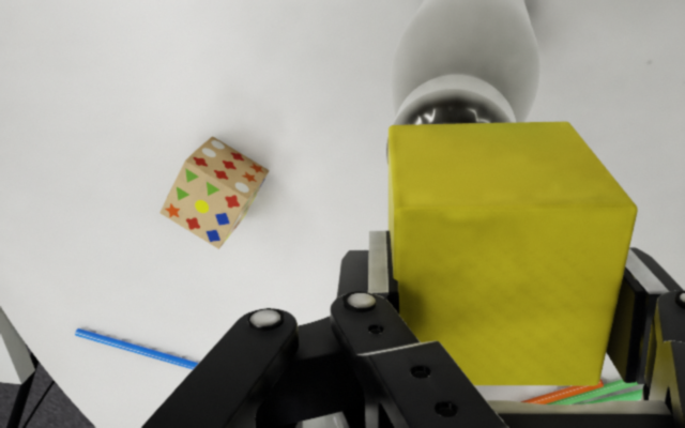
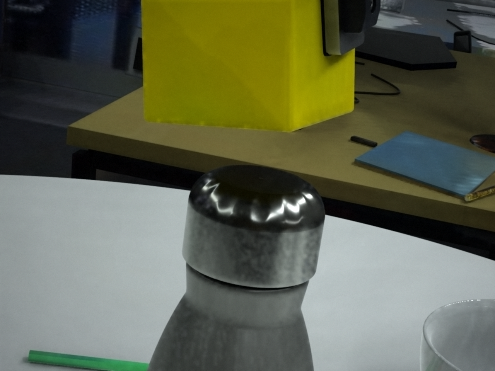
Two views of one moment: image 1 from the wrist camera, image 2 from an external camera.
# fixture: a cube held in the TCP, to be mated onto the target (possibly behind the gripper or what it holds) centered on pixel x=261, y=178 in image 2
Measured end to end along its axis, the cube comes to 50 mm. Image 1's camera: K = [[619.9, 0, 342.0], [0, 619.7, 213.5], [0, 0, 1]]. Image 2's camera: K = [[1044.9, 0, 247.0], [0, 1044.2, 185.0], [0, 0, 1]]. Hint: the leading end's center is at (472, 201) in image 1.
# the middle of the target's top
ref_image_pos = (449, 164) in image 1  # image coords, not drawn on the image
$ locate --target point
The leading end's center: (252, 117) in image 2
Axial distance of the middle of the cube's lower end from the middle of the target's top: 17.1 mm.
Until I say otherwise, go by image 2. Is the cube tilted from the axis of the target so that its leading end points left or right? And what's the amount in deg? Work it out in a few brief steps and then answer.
Leading end at (252, 117)
30 mm back along its center line: (251, 19)
If it were straight, that would be at (265, 21)
The difference has a component of 14.1 px left
At about 3.29 px/mm, that's 14.1 / 3.29 = 4.3 mm
Its tail end leans asin(4.3 / 30) = 8° that way, so its leading end points right
=> 8° right
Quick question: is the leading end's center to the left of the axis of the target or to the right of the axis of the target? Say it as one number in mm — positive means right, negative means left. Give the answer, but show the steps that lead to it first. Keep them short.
Leading end at (252, 117), target at (261, 178)
Gap along the axis ≈ 17.1 mm
Pushed straight on, it lands at (244, 169)
Its miss has a component of 17.4 px left
Scale that way ≈ 3.2 px/mm
Offset = 17.4 / 3.2 = 5.4 mm
=> -5.4
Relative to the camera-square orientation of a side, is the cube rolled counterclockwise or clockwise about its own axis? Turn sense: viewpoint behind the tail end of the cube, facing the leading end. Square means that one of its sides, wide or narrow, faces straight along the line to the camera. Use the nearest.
Clockwise
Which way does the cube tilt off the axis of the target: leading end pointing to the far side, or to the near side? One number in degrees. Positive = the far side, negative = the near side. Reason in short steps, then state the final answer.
Leading end at (252, 117)
30 mm back along its center line: (251, 19)
If it were straight, that would be at (265, 21)
The difference has a component of 1.5 px to the far side
At about 0.5 px/mm, that's 1.5 / 0.5 = 3.0 mm
Its tail end leans asin(3.0 / 30) = 6° that way, so its leading end points to the near side
=> -6
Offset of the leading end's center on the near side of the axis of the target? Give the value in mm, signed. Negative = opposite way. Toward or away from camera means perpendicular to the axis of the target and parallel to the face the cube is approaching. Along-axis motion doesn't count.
-7.2
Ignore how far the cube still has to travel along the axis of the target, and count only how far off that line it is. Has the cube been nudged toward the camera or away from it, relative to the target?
Away from it
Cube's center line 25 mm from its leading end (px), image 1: (486, 245)
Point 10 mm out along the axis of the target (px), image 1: (447, 176)
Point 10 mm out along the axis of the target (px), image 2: (265, 147)
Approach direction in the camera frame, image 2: [-0.13, 0.94, 0.30]
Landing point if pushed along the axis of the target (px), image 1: (474, 178)
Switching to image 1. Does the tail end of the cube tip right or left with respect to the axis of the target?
Right
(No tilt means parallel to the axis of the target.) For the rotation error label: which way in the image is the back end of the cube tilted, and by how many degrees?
Right, 10°
